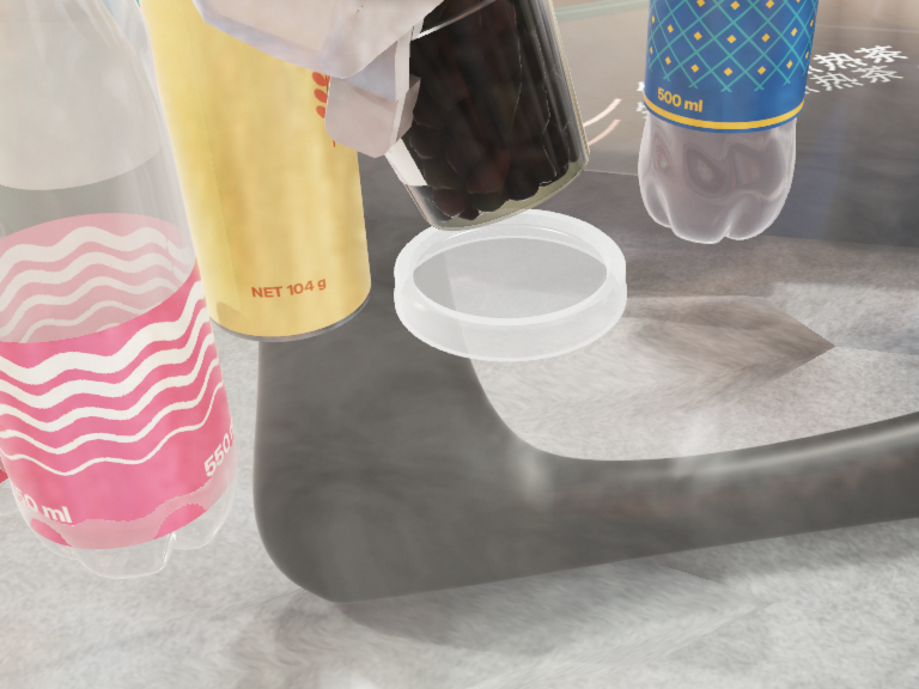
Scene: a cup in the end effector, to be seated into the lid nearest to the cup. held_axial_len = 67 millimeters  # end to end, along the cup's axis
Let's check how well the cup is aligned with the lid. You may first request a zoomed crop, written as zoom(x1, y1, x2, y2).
zoom(230, 0, 770, 540)
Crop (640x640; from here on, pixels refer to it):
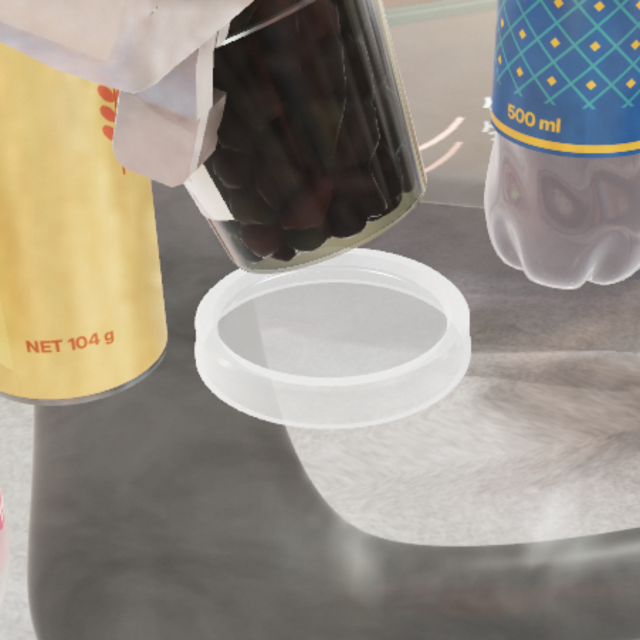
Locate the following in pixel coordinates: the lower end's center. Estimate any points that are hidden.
(329, 222)
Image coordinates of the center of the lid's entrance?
(331, 310)
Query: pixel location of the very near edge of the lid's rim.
(332, 377)
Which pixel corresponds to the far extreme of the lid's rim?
(330, 253)
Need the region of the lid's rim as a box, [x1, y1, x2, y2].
[213, 253, 450, 377]
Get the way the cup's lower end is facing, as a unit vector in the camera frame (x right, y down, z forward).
[0.39, 0.82, 0.42]
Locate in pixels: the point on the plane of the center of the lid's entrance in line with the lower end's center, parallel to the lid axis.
(331, 305)
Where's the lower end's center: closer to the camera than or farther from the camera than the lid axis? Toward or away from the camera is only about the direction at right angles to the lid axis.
farther
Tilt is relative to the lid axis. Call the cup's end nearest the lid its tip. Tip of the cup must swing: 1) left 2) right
1
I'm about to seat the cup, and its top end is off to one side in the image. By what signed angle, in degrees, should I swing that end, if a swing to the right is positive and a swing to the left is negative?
20.6°
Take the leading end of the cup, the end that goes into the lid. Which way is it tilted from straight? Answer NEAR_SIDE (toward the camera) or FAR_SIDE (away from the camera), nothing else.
NEAR_SIDE
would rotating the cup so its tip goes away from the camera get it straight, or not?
yes
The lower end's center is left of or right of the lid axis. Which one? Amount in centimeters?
0.0 cm
